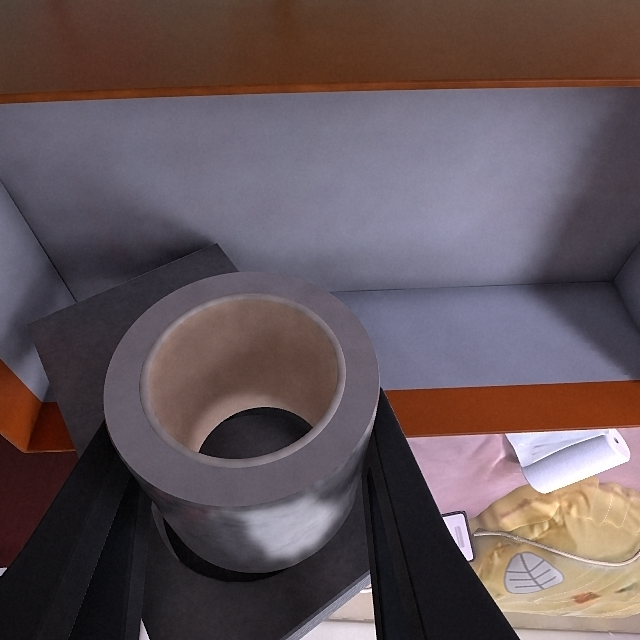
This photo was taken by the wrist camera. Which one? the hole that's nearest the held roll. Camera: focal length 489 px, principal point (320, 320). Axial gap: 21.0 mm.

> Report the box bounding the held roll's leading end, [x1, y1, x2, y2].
[162, 383, 358, 573]

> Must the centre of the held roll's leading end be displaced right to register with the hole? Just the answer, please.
no

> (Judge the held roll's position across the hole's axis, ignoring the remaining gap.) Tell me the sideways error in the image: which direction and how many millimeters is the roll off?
Right, 4.3 mm

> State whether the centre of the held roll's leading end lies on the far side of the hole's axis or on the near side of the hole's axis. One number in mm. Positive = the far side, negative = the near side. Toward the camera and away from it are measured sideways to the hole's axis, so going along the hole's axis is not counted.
-6.8

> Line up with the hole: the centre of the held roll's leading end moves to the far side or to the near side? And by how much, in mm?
far side, 6.8 mm

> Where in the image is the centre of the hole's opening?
(246, 477)

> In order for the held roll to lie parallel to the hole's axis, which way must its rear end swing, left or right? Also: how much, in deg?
left, 1°

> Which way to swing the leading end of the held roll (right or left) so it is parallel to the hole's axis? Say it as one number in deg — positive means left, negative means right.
-1

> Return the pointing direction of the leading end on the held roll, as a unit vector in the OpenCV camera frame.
[-0.02, 0.62, 0.78]

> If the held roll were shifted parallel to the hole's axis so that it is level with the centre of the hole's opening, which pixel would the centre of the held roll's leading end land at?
(268, 496)
